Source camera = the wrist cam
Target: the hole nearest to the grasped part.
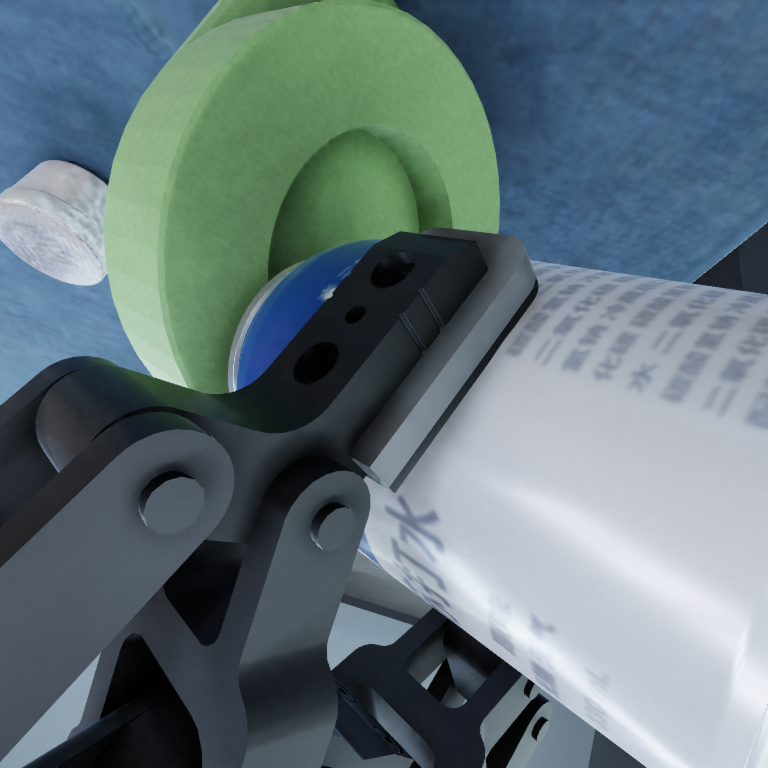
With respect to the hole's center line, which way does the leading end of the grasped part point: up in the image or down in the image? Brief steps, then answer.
Leading end at (321, 361)
50 mm back along its center line: (473, 424)
If it were straight, that would be at (479, 432)
The difference has a component of 7.3 px up in the image
At about 4.99 px/mm, that's 7.3 / 4.99 = 1.5 mm
Its back end leans asin(1.5 / 50) = 2° that way, so its leading end points down in the image
Answer: Down
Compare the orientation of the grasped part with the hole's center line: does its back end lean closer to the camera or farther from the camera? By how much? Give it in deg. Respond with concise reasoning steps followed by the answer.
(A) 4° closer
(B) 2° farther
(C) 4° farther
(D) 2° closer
If it were straight, the grasped part would be seen about 44° from end-on
It's seen about 40° from end-on
Its back end leans 44 - 40 = 4° closer to the camera, so its leading end points farther from the camera
Answer: A
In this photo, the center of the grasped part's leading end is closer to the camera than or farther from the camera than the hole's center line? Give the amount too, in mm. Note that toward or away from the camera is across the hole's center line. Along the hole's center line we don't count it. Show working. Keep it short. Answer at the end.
Leading end at (321, 361), hole at (373, 263)
Gap along the axis ≈ 4.9 mm
Pushed straight in, it lands at (310, 355)
Its miss has a component of 31.4 px closer to the camera
Scale that way ≈ 2.7 px/mm
Offset = 31.4 / 2.7 = 11.6 mm
Answer: 11.6 mm closer
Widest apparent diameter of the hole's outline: 258 px
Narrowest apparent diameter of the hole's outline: 180 px
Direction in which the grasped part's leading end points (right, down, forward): [-0.67, -0.28, 0.68]
